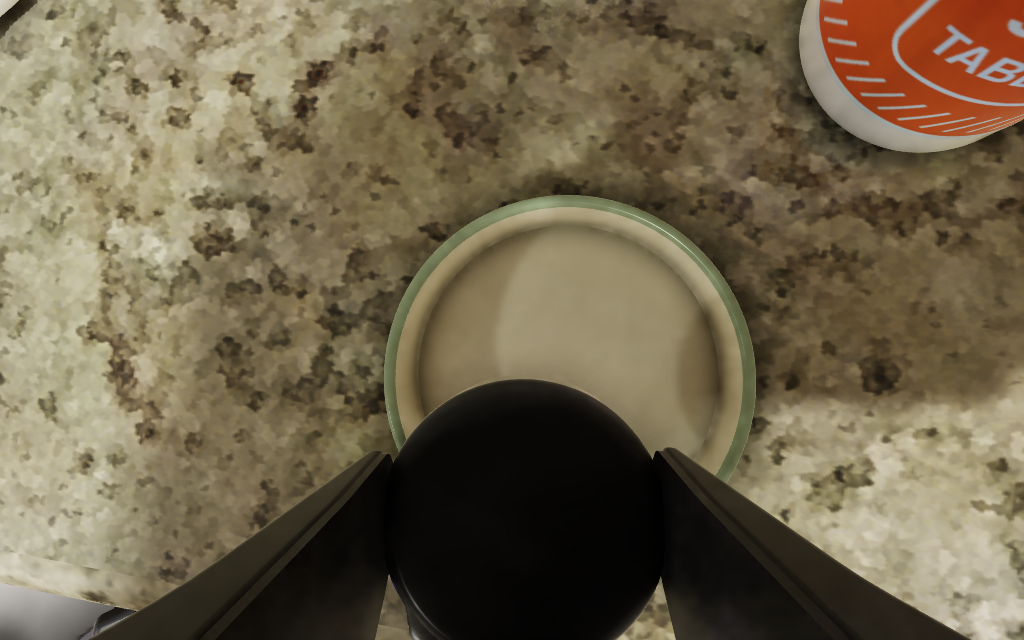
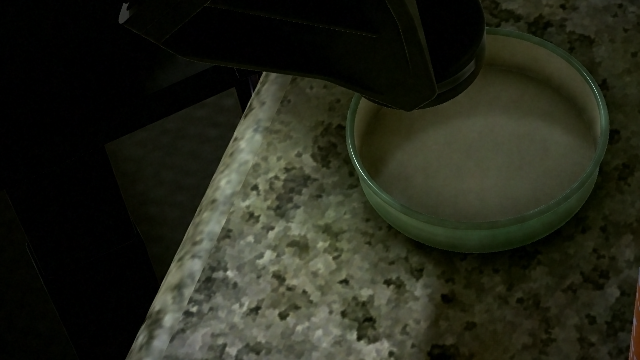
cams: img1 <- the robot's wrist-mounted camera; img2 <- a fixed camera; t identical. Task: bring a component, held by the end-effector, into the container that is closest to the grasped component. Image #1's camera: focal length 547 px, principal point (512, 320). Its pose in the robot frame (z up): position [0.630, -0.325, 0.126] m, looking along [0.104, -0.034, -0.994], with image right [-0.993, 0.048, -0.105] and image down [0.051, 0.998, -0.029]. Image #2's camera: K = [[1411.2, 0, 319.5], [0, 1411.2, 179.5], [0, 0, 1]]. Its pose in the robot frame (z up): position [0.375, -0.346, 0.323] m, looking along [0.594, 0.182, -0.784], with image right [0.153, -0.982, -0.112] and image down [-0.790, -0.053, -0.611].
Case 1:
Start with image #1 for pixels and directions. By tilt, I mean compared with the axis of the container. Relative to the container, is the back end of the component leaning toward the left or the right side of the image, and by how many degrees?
Toward the right side, 4 degrees
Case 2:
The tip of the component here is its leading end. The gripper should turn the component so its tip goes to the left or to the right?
So the tip goes to the right.
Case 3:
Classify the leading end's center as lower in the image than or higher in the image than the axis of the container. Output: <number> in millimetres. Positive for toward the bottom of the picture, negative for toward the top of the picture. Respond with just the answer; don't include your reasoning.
18
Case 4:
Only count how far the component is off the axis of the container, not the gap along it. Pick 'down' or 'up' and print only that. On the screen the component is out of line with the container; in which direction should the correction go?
up
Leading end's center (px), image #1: (524, 498)
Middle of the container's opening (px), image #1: (563, 379)
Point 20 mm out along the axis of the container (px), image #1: (561, 388)
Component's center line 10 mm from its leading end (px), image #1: (523, 518)
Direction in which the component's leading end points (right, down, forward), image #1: [0.04, 0.03, 1.00]
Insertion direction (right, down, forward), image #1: [0.11, 0.03, 0.99]
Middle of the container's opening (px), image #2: (475, 120)
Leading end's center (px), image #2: (412, 53)
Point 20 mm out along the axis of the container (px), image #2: (474, 73)
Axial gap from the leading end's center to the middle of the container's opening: 20 mm
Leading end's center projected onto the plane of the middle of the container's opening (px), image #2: (416, 99)
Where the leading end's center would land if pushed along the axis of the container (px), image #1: (532, 469)
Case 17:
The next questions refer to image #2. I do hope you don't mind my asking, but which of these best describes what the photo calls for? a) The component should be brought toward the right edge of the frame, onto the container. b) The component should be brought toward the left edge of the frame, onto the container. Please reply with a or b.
a
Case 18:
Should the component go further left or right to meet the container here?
right
